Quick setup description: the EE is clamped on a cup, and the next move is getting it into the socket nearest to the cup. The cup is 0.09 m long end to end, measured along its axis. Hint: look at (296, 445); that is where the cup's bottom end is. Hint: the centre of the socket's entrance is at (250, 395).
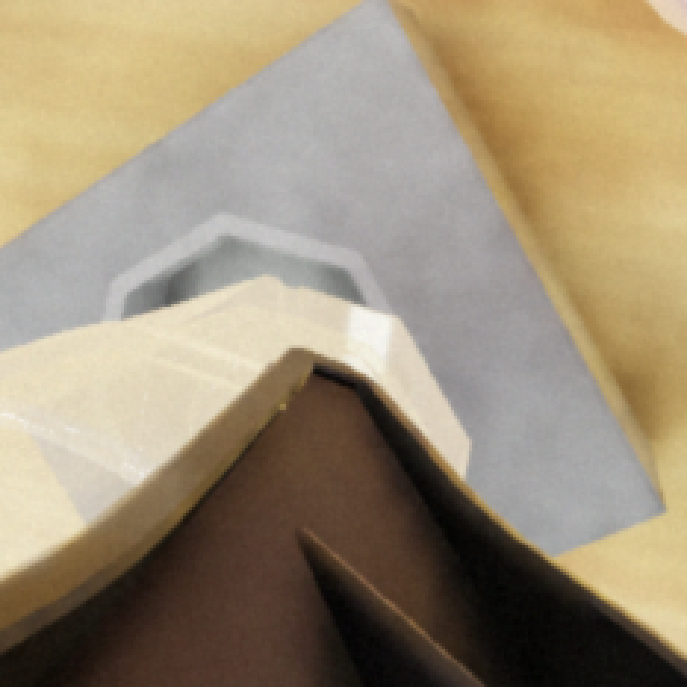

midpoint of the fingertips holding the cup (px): (94, 577)
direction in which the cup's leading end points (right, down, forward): [0.35, -0.30, 0.89]
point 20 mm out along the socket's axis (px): (221, 421)
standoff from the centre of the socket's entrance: 34 mm
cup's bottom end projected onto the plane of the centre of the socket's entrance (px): (335, 397)
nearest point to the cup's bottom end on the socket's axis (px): (198, 441)

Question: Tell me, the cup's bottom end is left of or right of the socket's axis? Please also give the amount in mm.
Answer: right, 20 mm

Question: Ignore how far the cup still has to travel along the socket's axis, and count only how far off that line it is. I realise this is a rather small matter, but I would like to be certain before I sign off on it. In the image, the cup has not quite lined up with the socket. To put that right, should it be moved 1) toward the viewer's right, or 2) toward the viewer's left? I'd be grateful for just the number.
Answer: 2

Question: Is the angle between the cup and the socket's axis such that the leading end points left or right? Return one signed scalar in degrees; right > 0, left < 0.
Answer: 5

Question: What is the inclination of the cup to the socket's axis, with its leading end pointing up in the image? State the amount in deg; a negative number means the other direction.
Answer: 4
